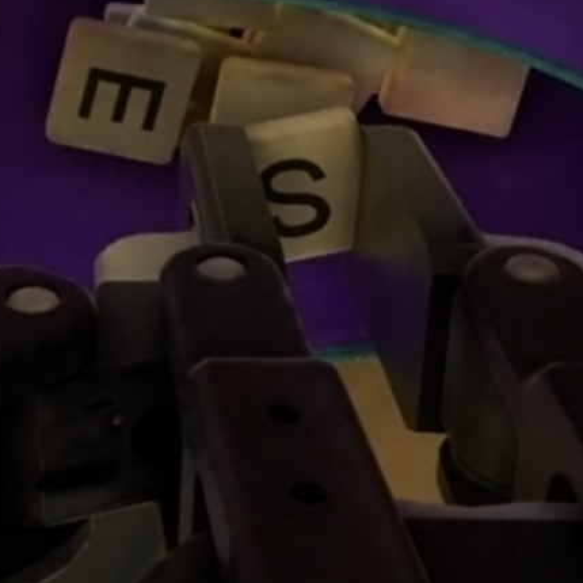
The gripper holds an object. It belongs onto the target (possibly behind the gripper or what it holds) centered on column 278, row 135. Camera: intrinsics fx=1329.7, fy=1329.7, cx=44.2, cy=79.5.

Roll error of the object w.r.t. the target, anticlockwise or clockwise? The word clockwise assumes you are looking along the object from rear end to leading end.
anticlockwise
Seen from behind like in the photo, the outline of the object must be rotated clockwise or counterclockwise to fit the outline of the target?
clockwise
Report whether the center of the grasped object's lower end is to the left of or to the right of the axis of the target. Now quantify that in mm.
left, 0.3 mm
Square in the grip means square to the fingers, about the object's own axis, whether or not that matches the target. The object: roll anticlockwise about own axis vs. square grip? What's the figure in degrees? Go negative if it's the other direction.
14
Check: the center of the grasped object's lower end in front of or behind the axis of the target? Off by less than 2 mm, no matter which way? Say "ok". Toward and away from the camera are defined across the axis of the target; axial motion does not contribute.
in front
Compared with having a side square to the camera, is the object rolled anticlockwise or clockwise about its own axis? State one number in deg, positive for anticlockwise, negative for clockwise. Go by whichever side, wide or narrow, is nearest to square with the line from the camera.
-7
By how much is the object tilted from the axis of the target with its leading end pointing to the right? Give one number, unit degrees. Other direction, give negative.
-1
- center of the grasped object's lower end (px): (289, 181)
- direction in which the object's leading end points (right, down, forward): [0.01, -0.40, 0.91]
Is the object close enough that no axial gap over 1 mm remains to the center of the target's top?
no
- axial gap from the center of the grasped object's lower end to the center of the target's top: 18.5 mm
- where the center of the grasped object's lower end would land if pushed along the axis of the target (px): (270, 116)
